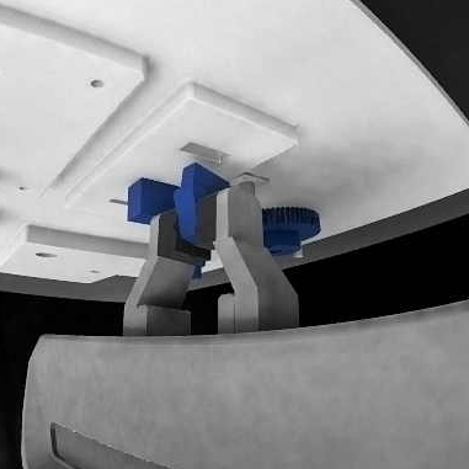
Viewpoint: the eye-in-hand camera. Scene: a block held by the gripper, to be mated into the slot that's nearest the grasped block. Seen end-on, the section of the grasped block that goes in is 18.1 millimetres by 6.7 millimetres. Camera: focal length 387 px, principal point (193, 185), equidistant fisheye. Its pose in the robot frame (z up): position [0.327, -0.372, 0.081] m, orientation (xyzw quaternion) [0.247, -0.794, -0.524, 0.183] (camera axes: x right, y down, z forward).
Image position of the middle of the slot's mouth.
(206, 153)
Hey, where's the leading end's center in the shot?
(206, 175)
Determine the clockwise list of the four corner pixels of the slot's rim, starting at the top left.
(178, 150), (190, 142), (232, 155), (220, 163)
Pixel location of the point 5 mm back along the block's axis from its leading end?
(205, 187)
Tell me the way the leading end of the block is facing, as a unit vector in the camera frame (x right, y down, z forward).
[0.10, -0.86, 0.49]
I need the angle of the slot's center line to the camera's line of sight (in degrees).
63°
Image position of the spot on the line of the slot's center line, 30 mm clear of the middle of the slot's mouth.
(210, 231)
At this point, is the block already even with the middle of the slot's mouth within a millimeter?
No
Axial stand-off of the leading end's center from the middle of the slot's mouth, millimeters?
7.6 mm
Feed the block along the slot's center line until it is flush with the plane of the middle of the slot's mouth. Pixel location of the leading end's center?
(206, 157)
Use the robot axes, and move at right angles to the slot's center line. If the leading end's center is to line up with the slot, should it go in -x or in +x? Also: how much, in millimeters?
+x, 2.1 mm
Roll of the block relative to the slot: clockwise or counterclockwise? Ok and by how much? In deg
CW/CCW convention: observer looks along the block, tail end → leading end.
Clockwise, 7°
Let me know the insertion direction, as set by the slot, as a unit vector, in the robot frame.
[0.00, 0.00, -1.00]
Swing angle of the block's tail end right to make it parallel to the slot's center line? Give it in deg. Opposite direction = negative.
7
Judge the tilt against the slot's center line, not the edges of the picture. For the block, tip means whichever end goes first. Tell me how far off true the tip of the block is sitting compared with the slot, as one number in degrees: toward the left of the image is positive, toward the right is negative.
-7°
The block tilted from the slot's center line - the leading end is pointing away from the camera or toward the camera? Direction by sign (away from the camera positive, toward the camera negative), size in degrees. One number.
8
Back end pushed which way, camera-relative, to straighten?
Away from the camera.
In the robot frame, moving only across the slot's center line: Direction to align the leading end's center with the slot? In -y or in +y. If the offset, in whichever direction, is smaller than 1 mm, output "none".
-y
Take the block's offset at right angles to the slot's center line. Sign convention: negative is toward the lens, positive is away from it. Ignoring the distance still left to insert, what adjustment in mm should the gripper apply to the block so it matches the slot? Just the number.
-3.6
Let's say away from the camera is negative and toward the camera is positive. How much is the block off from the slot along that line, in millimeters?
-3.6 mm
